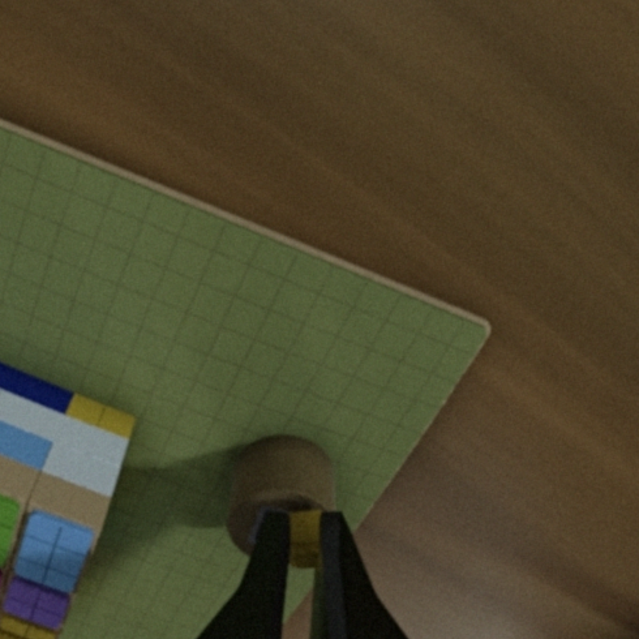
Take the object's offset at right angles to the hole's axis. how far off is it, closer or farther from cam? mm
closer, 5 mm
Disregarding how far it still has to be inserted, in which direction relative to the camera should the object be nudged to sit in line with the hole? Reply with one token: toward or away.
away
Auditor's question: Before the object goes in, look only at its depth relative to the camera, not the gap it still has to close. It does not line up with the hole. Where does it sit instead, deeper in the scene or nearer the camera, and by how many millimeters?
Nearer the camera, 5 mm
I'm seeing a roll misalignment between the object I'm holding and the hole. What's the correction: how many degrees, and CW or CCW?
26° CW
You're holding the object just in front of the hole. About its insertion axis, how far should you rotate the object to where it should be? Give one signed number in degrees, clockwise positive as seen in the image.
+26°
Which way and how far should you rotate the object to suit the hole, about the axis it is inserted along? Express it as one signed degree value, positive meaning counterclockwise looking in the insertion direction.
-26°
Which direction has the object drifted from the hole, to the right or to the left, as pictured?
It has drifted to the right.
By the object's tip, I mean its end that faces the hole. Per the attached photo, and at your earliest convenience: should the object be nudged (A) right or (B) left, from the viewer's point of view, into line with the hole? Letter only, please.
B
